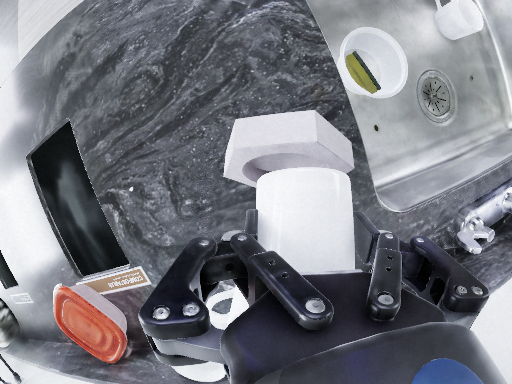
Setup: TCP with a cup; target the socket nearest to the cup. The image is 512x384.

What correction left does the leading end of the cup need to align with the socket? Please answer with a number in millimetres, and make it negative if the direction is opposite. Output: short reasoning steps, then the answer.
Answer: Leading end at (303, 179), socket at (286, 172)
Gap along the axis ≈ 10.7 mm
Pushed straight in, it lands at (302, 166)
Its miss has a component of 16.8 px right
Scale that way ≈ 1.32 px/mm
Offset = 16.8 / 1.32 = 12.7 mm
Answer: 12.7
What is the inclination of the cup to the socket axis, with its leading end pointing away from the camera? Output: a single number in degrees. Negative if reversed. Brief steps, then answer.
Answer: If it were straight, the cup would be seen about 70° from end-on
It's seen about 76° from end-on
Its rear end leans 76 - 70 = 6° farther from the camera, so its leading end points closer to the camera
Answer: -6
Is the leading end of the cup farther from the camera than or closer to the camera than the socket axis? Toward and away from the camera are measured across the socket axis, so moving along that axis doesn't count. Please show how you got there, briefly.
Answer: Leading end at (303, 179), socket at (286, 172)
Gap along the axis ≈ 10.7 mm
Pushed straight in, it lands at (302, 166)
Its miss has a component of 6.7 px closer to the camera
Scale that way ≈ 0.51 px/mm
Offset = 6.7 / 0.51 = 13.1 mm
Answer: Closer
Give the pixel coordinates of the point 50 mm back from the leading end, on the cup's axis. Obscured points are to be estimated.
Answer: (304, 250)
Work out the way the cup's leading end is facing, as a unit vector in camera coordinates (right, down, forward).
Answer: [0.01, -0.98, 0.19]
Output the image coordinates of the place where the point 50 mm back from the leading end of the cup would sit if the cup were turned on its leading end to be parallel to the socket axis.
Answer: (303, 250)
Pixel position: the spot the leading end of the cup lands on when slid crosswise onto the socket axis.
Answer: (286, 185)
